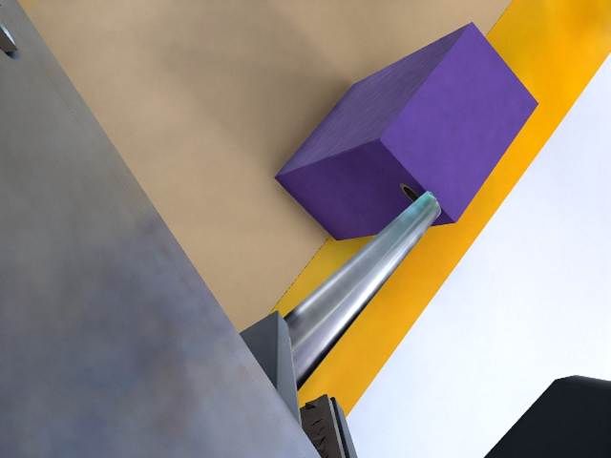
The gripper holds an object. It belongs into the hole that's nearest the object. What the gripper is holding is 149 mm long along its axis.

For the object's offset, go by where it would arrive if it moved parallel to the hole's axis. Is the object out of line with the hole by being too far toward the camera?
Yes
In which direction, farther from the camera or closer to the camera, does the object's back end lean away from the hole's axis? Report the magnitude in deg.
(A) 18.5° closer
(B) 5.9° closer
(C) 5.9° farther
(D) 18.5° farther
A
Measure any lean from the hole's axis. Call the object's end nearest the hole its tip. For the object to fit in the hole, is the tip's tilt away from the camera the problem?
Yes
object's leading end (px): (435, 200)
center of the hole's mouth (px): (417, 200)
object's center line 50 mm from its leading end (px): (339, 301)
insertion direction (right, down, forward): [0.58, -0.73, 0.37]
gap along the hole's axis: 0.11 cm
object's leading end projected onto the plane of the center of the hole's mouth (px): (437, 197)
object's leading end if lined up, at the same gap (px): (415, 203)
